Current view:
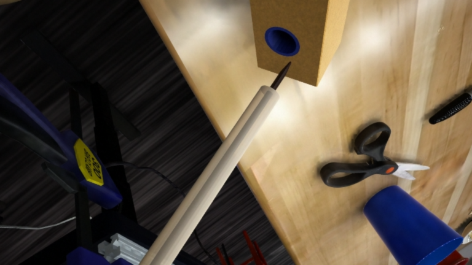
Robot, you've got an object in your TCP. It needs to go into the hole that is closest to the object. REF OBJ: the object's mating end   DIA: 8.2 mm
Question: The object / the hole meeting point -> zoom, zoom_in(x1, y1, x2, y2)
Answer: zoom_in(230, 0, 370, 140)
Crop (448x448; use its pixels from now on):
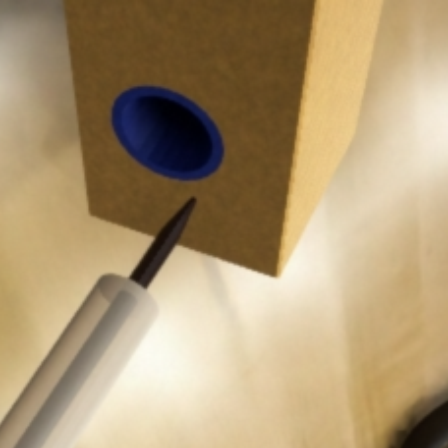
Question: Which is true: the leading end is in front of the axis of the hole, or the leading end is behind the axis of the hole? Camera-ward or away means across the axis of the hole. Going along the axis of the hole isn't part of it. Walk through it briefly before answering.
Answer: Leading end at x=193, y=199, hole at x=166, y=135
Gap along the axis ≈ 14.5 mm
Pushed straight in, it lands at x=242, y=116
Its miss has a component of 54.8 px toward the viewer
Scale that way ≈ 5.17 px/mm
Offset = 54.8 / 5.17 = 10.6 mm
Answer: in front
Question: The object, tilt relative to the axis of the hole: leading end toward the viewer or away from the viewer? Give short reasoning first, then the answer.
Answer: Leading end at x=193, y=199
30 mm back along its center line: x=65, y=390
If it were straight, that would be at x=79, y=395
The difference has a component of 4.1 px away from the viewer
At about 3.62 px/mm, that's 4.1 / 3.62 = 1.1 mm
Its tail end leans asin(1.1 / 30) = 2° that way, so its leading end points toward the viewer
Answer: toward
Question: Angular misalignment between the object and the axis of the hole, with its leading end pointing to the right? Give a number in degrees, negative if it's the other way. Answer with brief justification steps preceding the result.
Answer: Leading end at x=193, y=199
30 mm back along its center line: x=65, y=390
If it were straight, that would be at x=79, y=395
The difference has a component of 14.7 px to the left
At about 8.98 px/mm, that's 14.7 / 8.98 = 1.6 mm
Its tail end leans asin(1.6 / 30) = 3° that way, so its leading end points to the right
Answer: +3
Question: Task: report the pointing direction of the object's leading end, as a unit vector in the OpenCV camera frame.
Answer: [0.53, -0.78, 0.31]
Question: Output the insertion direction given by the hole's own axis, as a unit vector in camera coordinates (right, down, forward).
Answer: [0.48, -0.80, 0.35]
